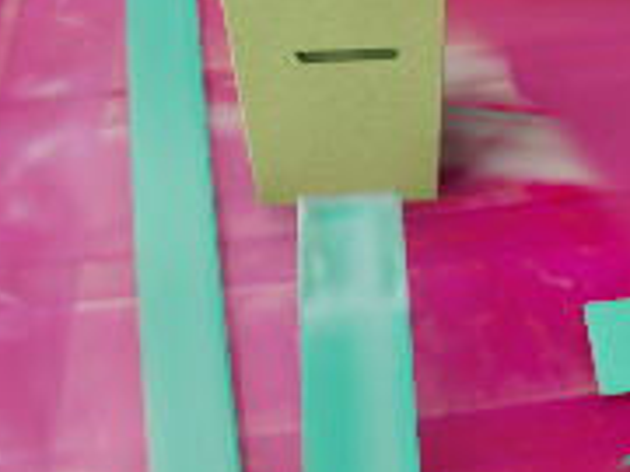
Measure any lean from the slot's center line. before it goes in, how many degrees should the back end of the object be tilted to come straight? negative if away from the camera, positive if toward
+4°

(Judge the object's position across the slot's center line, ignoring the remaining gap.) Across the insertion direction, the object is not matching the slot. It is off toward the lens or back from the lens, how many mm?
Back from the lens, 6.5 mm.

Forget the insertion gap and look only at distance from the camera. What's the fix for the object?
Move it toward the camera.

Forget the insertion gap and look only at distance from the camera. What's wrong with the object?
Too far from the camera.
